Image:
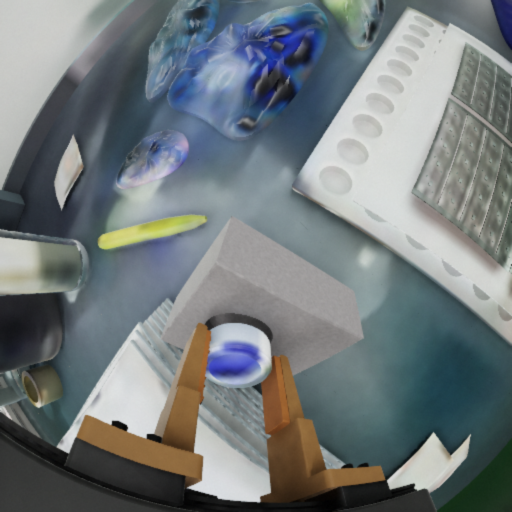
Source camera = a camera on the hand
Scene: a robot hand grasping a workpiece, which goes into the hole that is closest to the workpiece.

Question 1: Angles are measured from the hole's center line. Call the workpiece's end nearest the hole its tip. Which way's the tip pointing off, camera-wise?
Away from the camera.
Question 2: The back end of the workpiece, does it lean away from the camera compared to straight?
No
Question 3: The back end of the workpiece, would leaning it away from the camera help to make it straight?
Yes
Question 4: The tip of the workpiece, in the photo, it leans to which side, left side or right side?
left
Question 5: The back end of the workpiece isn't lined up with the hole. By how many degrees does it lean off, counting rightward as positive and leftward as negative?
+5°
